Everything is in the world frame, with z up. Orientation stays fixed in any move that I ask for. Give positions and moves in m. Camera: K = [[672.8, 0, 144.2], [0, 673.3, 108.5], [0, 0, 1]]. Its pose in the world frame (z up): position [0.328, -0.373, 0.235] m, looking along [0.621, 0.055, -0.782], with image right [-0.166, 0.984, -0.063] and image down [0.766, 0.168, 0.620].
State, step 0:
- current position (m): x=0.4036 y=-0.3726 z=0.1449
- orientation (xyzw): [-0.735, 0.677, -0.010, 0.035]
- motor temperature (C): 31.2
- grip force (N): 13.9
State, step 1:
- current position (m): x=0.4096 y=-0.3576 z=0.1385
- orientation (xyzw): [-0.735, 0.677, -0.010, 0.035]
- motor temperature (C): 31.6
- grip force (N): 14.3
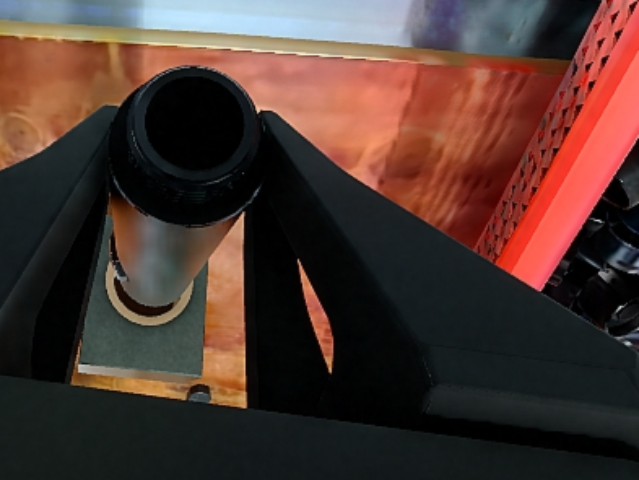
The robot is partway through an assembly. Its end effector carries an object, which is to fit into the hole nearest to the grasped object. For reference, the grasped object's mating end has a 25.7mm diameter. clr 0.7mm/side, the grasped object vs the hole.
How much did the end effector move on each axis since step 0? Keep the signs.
x=0.0060 y=0.0150 z=-0.0064
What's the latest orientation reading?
[-0.735, 0.677, -0.010, 0.035]
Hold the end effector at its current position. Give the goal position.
x=0.4096 y=-0.3576 z=0.1385
